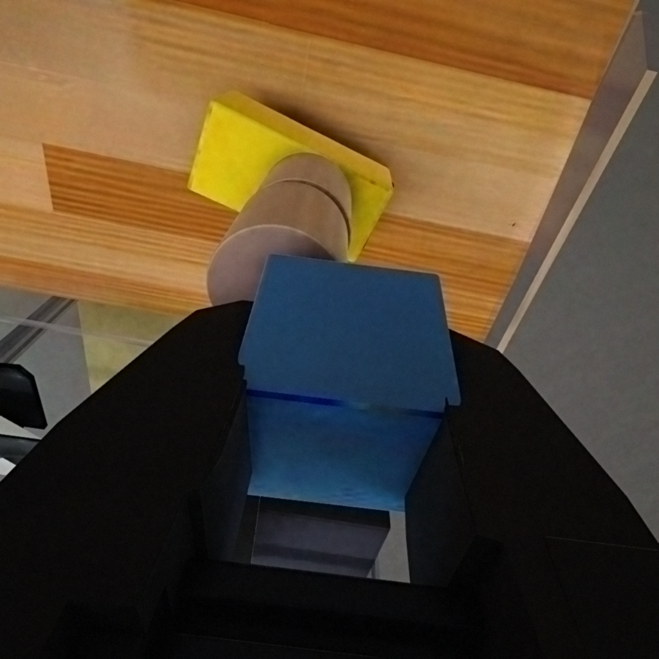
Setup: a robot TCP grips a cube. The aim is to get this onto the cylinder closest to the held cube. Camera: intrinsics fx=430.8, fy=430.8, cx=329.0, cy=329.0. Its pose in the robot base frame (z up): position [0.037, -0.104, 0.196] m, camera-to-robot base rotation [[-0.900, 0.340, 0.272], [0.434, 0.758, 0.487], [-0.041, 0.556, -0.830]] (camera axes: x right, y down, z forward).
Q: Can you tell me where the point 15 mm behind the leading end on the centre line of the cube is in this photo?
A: [338, 387]
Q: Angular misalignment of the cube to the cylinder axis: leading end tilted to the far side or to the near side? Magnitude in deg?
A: 11 deg to the near side
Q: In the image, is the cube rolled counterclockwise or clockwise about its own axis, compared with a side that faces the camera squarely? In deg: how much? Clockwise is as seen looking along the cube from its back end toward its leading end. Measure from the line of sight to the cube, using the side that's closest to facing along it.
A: 4 deg clockwise
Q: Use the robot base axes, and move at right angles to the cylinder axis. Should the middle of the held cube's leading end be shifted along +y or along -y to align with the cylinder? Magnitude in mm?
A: 8.0 mm -y
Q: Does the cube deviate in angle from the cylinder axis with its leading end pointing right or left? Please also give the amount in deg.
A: 0 deg
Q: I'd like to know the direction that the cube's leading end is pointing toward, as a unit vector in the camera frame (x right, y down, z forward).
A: [0.08, -0.71, 0.70]
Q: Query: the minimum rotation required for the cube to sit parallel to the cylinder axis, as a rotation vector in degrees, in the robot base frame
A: [9, -7, 0]
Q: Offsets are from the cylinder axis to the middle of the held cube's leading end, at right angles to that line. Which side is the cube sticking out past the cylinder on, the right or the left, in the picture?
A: right
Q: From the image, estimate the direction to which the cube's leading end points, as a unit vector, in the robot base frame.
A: [-0.12, -0.16, -0.98]
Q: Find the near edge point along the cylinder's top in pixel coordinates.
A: [283, 225]
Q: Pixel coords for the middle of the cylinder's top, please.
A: [276, 293]
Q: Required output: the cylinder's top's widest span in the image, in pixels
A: 144
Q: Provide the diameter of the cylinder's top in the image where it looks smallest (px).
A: 122
